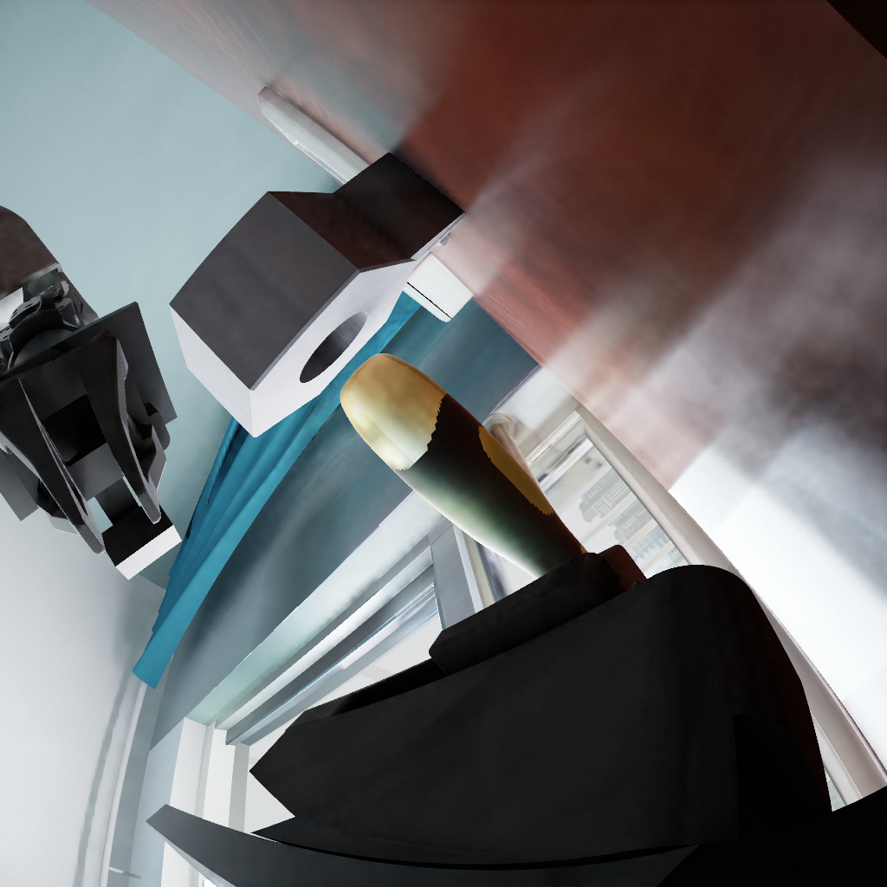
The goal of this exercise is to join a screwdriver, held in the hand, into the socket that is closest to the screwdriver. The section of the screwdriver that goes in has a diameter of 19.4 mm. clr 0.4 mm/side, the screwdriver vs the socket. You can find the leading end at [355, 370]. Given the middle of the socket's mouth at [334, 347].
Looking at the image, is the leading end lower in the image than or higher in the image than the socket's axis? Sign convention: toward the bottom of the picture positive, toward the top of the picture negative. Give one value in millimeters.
0.4
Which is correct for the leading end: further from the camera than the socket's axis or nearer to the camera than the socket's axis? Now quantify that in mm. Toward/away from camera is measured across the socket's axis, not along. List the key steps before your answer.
Leading end at [355, 370], socket at [334, 347]
Gap along the axis ≈ 6.3 mm
Pushed straight in, it lands at [335, 351]
Its miss has a component of 4.0 px further from the camera
Scale that way ≈ 1.07 px/mm
Offset = 4.0 / 1.07 = 3.7 mm
Answer: further, 3.7 mm
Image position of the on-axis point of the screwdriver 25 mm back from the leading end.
[439, 449]
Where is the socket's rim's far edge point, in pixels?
[341, 354]
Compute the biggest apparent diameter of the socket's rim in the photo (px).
96 px
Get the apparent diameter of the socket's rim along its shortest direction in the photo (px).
23 px
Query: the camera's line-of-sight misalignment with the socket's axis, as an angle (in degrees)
76°
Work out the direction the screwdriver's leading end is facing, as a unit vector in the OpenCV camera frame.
[-0.73, -0.68, -0.10]
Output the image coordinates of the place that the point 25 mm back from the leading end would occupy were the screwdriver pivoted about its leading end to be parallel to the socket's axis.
[439, 449]
